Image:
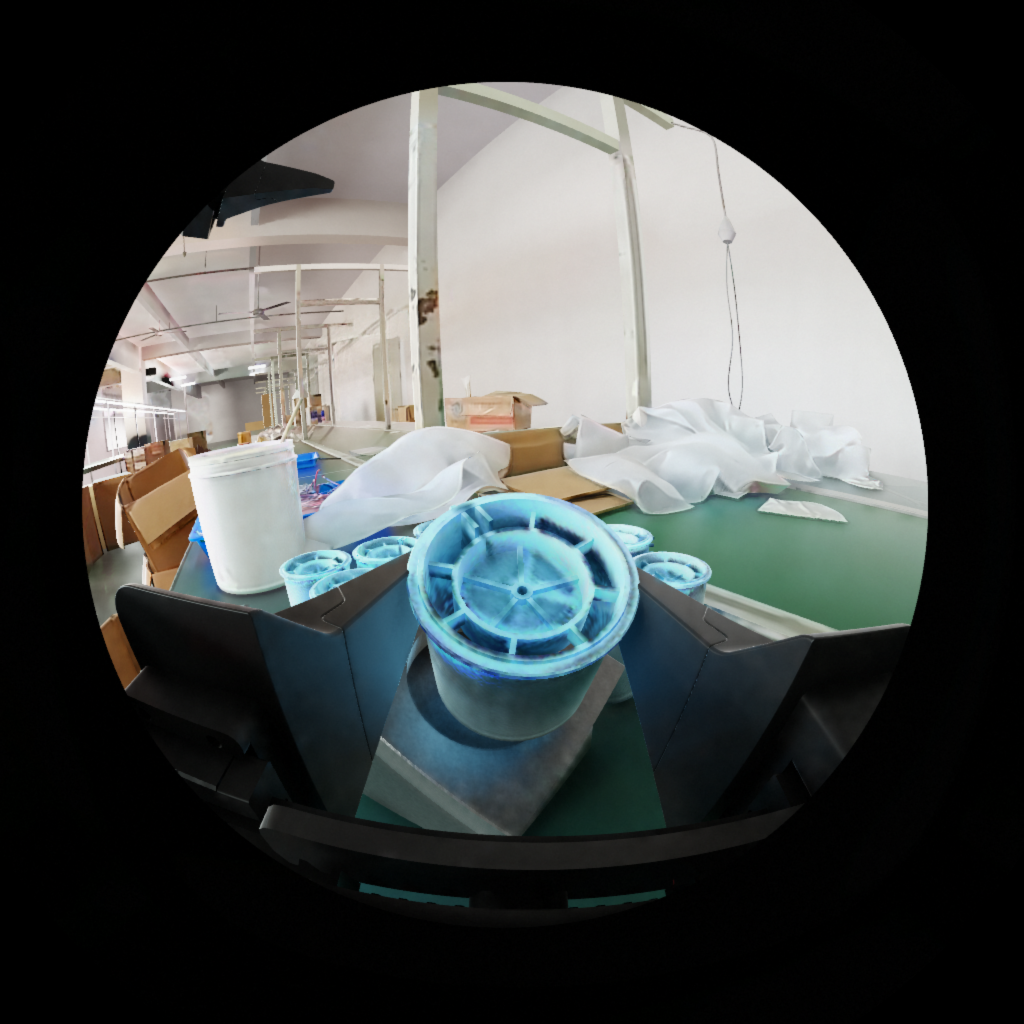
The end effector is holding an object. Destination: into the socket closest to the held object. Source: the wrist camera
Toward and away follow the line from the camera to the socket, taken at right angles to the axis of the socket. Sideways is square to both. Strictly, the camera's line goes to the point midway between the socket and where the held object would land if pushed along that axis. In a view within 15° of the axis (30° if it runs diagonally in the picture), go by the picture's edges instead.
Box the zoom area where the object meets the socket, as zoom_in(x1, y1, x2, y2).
zoom_in(340, 500, 680, 840)
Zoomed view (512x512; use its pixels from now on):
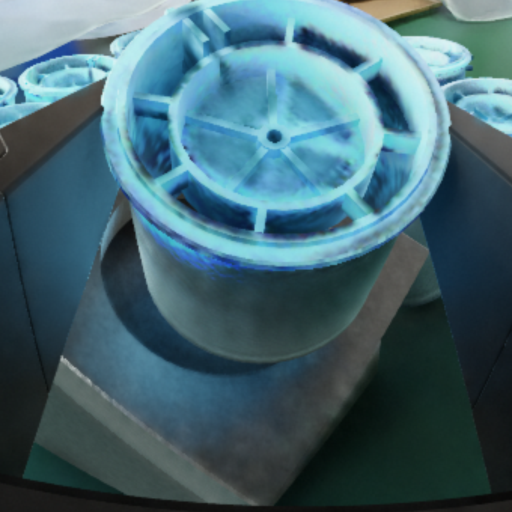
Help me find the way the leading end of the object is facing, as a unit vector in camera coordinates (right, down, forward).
[-0.06, 0.74, 0.67]
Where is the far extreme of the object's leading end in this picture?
[299, 171]
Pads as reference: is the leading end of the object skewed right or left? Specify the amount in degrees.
right, 0.1°
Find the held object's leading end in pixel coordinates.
[258, 256]
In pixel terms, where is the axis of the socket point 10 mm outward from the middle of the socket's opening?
[227, 244]
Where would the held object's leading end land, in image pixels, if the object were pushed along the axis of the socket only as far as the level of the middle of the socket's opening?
[252, 267]
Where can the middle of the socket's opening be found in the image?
[218, 263]
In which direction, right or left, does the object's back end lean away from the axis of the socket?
left
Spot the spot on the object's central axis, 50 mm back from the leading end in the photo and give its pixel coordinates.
[276, 117]
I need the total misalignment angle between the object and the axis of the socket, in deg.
10.8°
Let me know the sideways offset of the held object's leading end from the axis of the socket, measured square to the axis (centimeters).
0.79 cm
